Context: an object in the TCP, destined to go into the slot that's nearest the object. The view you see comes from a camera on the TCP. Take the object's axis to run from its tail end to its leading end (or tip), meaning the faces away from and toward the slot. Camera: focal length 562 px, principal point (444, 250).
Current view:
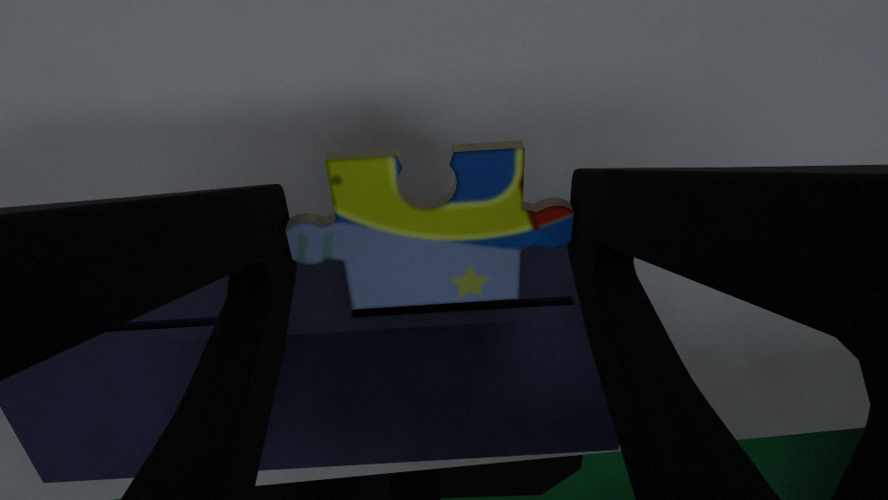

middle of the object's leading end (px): (435, 299)
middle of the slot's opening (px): (462, 306)
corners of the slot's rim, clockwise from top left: (352, 308), (571, 296), (574, 304), (350, 317)
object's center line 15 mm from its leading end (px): (430, 227)
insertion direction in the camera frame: [0.05, 0.88, 0.47]
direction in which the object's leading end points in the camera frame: [0.05, 0.82, 0.57]
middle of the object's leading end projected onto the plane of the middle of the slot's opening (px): (440, 365)
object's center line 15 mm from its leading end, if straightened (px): (429, 222)
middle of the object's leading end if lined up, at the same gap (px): (459, 246)
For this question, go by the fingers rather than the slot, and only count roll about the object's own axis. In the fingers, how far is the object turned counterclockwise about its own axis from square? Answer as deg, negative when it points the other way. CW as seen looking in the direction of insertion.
1
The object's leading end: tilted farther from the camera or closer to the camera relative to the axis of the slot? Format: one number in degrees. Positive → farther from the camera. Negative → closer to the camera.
7
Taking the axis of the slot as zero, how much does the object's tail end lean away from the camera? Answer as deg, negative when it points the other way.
-7
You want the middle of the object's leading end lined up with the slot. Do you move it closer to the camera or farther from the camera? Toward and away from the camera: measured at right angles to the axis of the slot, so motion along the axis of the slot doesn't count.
farther
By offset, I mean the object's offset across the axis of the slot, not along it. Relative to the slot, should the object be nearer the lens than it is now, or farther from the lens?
Farther
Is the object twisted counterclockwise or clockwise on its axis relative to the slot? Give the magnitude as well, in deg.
1° counterclockwise
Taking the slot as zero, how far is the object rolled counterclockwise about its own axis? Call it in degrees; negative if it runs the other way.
1
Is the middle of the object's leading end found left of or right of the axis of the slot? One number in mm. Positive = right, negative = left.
-5.1
